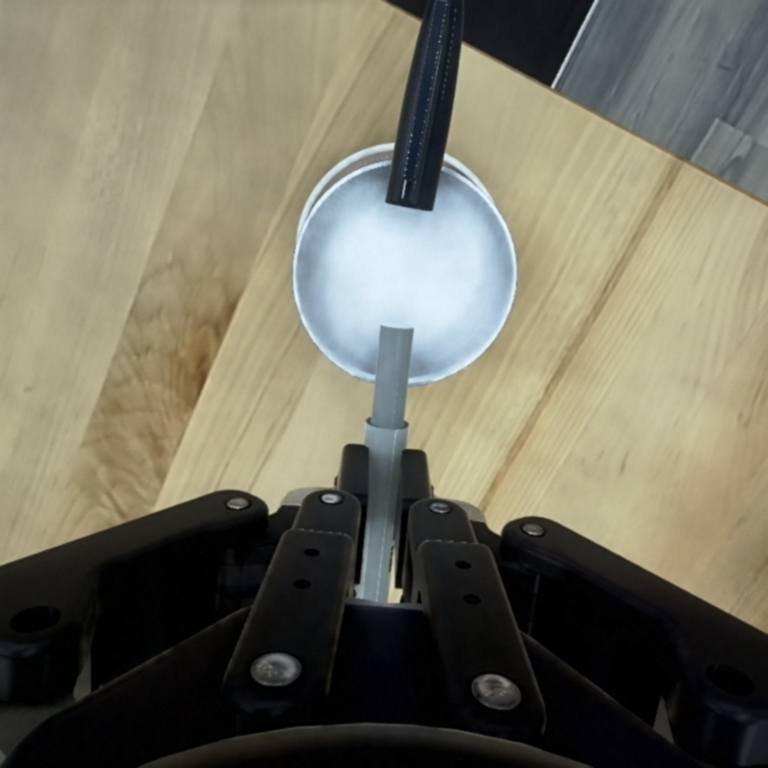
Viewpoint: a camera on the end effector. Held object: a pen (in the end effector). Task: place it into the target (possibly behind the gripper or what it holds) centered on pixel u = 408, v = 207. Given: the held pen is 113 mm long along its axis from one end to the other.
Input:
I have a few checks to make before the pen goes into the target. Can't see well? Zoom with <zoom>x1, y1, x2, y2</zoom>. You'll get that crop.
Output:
<zoom>230, 190, 580, 540</zoom>
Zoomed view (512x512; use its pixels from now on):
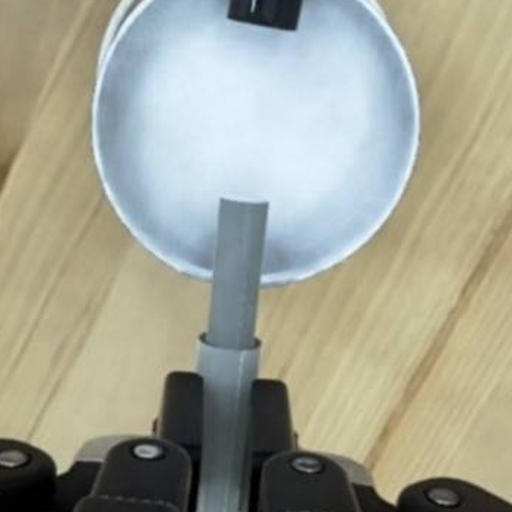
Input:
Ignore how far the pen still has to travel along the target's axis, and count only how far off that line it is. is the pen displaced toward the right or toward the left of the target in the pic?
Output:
toward the right
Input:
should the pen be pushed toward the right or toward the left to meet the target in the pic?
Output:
toward the left
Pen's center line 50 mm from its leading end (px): (218, 456)
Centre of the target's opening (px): (261, 25)
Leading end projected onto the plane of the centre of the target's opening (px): (276, 28)
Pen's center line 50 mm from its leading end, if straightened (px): (196, 449)
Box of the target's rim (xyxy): [232, 20, 290, 31]
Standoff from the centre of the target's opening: 0.0297 m
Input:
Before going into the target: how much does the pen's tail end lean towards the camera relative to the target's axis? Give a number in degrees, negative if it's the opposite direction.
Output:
2
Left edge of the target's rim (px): (231, 20)
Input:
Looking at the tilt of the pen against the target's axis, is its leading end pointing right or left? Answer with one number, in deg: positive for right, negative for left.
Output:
-5
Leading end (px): (244, 198)
